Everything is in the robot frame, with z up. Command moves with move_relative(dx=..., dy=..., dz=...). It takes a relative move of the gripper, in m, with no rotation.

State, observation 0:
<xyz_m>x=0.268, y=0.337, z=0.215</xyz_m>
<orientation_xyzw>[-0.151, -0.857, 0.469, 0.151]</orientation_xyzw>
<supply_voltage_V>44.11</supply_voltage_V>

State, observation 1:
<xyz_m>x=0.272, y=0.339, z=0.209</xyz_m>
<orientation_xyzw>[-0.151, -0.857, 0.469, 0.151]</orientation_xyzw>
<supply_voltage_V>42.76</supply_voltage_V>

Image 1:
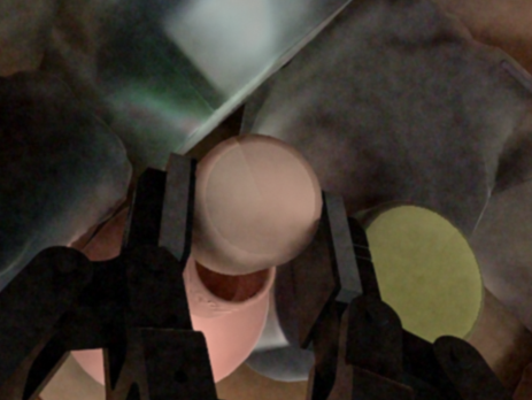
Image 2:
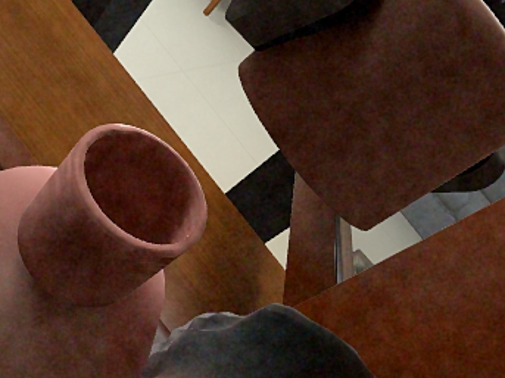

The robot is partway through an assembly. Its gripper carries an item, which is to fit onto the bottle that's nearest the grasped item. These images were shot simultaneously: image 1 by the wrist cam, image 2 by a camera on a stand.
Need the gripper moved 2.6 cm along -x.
move_relative(dx=-0.026, dy=0.000, dz=0.000)
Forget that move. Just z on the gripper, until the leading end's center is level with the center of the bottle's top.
move_relative(dx=0.000, dy=0.000, dz=-0.030)
